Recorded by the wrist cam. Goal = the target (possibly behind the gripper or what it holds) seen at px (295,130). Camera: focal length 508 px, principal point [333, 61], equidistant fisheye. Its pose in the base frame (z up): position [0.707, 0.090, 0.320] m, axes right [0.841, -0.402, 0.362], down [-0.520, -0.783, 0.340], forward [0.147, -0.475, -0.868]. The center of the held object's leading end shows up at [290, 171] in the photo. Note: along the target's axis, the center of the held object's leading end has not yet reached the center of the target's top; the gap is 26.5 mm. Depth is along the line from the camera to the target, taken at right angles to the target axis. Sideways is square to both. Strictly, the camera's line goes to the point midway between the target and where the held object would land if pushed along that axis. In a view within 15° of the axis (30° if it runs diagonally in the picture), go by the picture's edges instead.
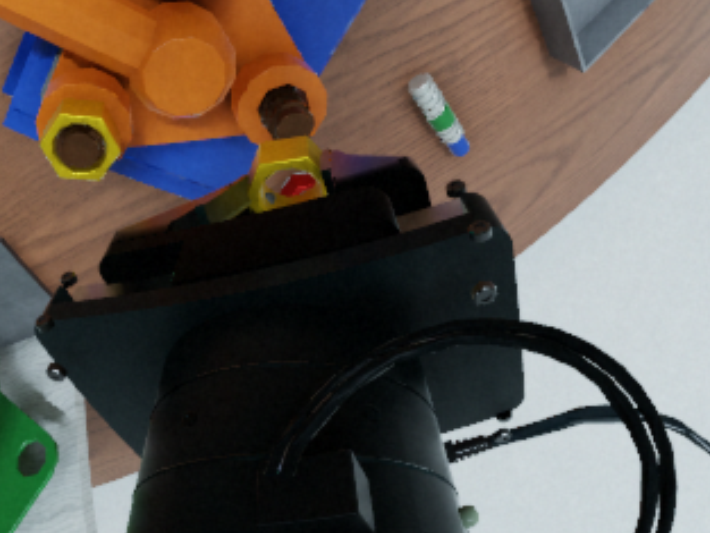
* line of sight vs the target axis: 33°
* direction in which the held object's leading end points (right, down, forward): [-0.09, -0.34, 0.94]
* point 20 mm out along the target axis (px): [310, 153]
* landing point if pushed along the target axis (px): [272, 139]
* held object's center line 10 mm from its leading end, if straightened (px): [298, 186]
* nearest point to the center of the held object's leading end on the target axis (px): [315, 161]

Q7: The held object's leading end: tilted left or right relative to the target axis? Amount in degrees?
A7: 14° right

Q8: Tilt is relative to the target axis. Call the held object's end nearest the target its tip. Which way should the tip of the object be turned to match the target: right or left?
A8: Left

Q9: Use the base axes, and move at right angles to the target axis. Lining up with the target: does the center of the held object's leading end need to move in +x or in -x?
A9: +x

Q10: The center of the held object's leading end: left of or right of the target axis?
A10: left

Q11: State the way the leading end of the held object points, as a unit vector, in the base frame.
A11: [0.24, -0.14, -0.96]

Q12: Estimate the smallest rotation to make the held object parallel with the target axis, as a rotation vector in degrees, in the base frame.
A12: [8, 14, 0]

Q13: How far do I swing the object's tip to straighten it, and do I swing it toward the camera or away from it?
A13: 8°, toward the camera

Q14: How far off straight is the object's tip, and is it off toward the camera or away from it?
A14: 8°, away from the camera

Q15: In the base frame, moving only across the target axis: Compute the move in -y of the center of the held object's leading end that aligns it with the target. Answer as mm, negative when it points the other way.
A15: 2

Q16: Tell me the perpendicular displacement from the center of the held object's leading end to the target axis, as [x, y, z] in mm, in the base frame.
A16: [10.1, -2.2, 0.0]
